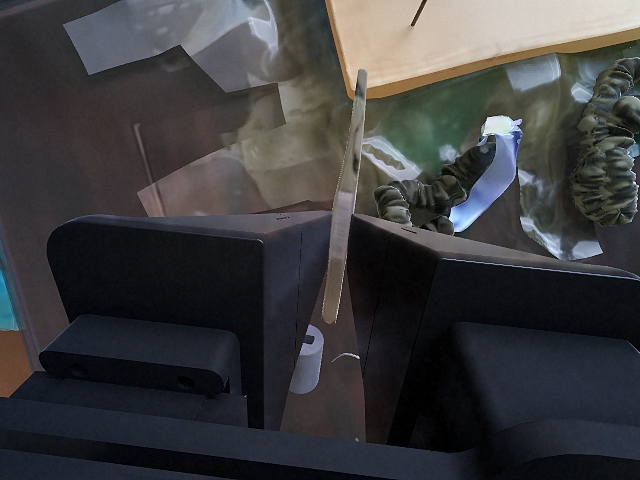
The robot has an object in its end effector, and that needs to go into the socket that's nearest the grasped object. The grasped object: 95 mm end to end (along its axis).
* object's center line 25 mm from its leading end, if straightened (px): [335, 276]
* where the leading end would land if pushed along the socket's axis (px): [326, 338]
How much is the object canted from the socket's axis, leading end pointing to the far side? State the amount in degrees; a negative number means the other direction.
0
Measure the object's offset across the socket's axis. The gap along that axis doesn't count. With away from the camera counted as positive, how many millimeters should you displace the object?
-1 mm
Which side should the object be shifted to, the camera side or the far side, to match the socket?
The camera side, 1 mm.
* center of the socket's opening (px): [303, 338]
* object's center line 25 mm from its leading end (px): [335, 276]
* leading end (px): [328, 323]
